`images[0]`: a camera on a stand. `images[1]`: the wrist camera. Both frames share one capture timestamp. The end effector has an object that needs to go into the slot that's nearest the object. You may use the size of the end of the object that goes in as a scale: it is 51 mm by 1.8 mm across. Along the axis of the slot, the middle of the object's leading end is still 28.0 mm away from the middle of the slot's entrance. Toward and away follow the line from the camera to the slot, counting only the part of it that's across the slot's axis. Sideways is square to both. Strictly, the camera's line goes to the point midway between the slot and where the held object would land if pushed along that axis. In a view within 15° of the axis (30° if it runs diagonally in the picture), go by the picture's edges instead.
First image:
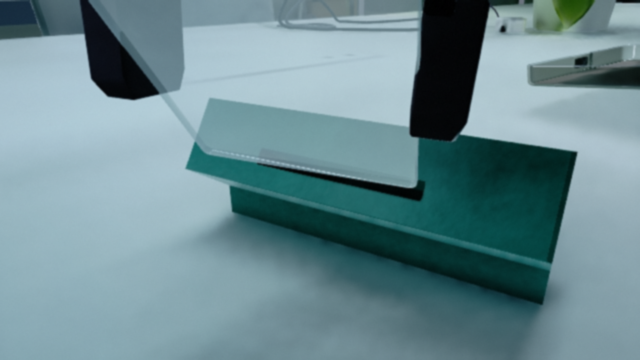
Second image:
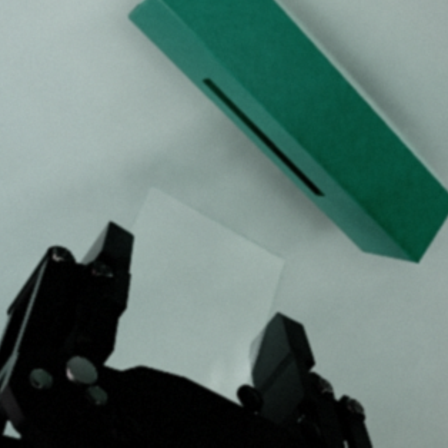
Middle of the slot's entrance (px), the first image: (332,171)
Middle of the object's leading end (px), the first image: (304,167)
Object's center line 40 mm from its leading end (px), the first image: (249,35)
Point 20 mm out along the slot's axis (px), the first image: (300,151)
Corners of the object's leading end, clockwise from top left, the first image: (207,148), (417,182), (416,189), (204,154)
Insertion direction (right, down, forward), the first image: [0.43, 0.24, 0.87]
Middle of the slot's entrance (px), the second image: (265,139)
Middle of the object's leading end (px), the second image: (221,222)
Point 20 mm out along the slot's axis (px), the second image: (227,188)
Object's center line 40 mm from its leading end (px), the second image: (173,347)
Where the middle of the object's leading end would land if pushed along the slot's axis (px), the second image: (272,155)
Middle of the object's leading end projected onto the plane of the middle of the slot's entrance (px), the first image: (350,193)
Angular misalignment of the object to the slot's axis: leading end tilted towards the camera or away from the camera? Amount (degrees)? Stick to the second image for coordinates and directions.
Away, 13.1 deg
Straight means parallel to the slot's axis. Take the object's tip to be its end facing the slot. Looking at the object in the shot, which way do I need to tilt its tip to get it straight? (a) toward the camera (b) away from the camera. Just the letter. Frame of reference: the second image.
a
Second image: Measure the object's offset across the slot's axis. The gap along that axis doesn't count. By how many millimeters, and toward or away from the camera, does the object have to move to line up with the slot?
7.3 mm toward the camera.
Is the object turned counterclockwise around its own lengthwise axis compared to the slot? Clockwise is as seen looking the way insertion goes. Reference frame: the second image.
Yes
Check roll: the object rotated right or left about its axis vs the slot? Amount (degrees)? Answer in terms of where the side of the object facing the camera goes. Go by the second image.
Left, 6.6 deg
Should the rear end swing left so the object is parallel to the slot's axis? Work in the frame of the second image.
Yes
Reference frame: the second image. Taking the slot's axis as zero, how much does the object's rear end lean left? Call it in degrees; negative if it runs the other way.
-15.2
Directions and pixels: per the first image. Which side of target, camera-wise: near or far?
Near.
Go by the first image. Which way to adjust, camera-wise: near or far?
Far.
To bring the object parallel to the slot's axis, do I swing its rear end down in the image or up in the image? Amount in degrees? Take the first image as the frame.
Down, 19.5 deg
